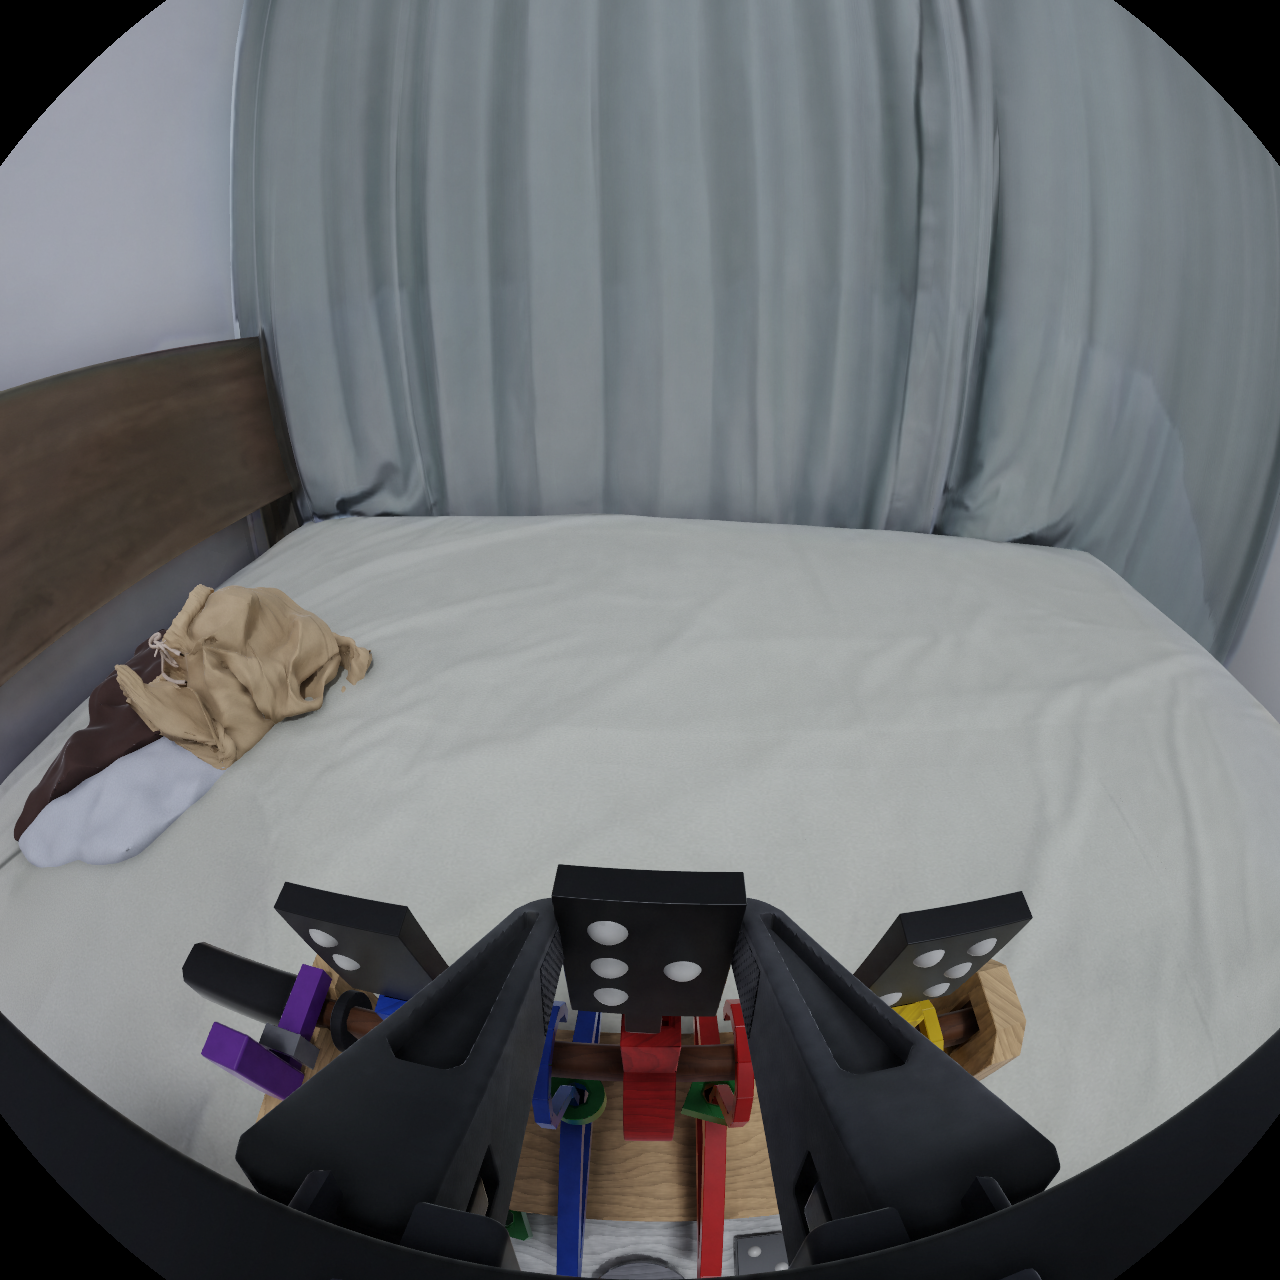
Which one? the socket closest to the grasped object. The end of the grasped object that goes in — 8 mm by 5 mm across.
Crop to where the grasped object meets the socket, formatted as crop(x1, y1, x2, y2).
crop(580, 970, 700, 1090)
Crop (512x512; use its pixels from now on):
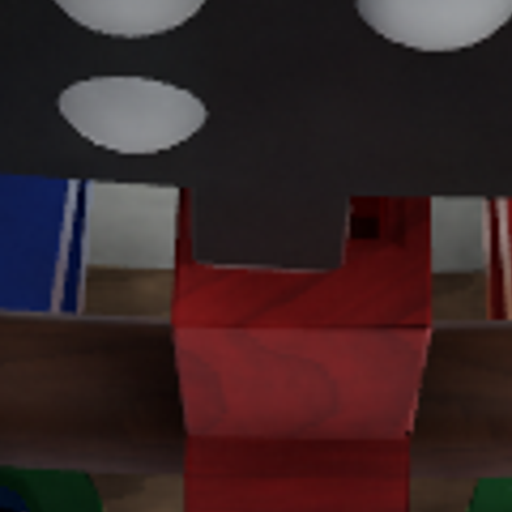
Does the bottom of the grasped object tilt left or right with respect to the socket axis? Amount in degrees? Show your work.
Bottom at [268, 247]
20 mm back along its center line: [276, 91]
If it were straight, that would be at [267, 117]
The difference has a component of 9.2 px right
At about 21.12 px/mm, that's 9.2 / 21.12 = 0.4 mm
Its top leans asin(0.4 / 20) = 1° that way, so its bottom points left
Final answer: left, 1°
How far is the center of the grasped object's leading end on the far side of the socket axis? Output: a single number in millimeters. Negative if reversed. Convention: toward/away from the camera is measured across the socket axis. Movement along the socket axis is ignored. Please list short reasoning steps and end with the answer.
Bottom at [268, 247], socket at [304, 184]
Gap along the axis ≈ 1.3 mm
Pushed straight in, it lands at [268, 254]
Its miss has a component of 69.6 px to the near side
Scale that way ≈ 15.81 px/mm
Offset = 69.6 / 15.81 = 4.4 mm
Final answer: -4.4
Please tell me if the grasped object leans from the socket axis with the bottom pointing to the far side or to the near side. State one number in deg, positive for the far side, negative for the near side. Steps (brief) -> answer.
Bottom at [268, 247]
20 mm back along its center line: [276, 91]
If it were straight, that would be at [267, 117]
The difference has a component of 26.0 px to the far side
At about 18.16 px/mm, that's 26.0 / 18.16 = 1.4 mm
Its top leans asin(1.4 / 20) = 4° that way, so its bottom points to the near side
Final answer: -4
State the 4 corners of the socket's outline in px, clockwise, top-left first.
[215, 128], [395, 130], [395, 240], [211, 238]
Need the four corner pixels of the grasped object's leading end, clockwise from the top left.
[206, 212], [334, 218], [332, 281], [201, 275]
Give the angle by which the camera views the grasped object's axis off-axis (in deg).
23°
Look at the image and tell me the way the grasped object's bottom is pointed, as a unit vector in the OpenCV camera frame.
[-0.01, 0.90, 0.44]
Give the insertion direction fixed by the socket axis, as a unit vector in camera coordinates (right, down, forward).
[0.01, 0.86, 0.50]
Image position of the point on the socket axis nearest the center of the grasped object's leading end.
[304, 177]
